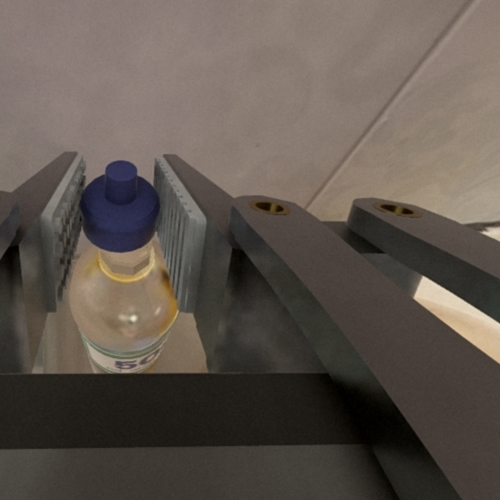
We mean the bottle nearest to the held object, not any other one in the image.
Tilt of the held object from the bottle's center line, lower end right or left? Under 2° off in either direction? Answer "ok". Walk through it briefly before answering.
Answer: Lower end at (119, 220)
20 mm back along its center line: (121, 175)
If it were straight, that would be at (119, 179)
The difference has a component of 1.9 px right
At about 3.55 px/mm, that's 1.9 / 3.55 = 0.5 mm
Its top leans asin(0.5 / 20) = 1° that way, so its lower end points left
Answer: ok
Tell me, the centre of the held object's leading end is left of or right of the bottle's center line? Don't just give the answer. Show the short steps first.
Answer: Lower end at (119, 220), bottle at (126, 243)
Gap along the axis ≈ 14.9 mm
Pushed straight on, it lands at (119, 244)
Its miss has a component of 7.0 px left
Scale that way ≈ 2.7 px/mm
Offset = 7.0 / 2.7 = 2.6 mm
Answer: left
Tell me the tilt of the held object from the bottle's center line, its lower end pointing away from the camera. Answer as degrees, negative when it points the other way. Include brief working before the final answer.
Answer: If it were straight, the held object would be seen about 35° from end-on
It's seen about 40° from end-on
Its top leans 40 - 35 = 5° away from the camera, so its lower end points toward the camera
Answer: -5
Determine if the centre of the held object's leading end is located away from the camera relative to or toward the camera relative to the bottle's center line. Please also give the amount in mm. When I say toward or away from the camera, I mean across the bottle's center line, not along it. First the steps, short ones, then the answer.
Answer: Lower end at (119, 220), bottle at (126, 243)
Gap along the axis ≈ 14.9 mm
Pushed straight on, it lands at (119, 244)
Its miss has a component of 1.2 px toward the camera
Scale that way ≈ 2.34 px/mm
Offset = 1.2 / 2.34 = 0.5 mm
Answer: toward, 0.5 mm
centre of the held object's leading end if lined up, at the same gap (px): (127, 219)
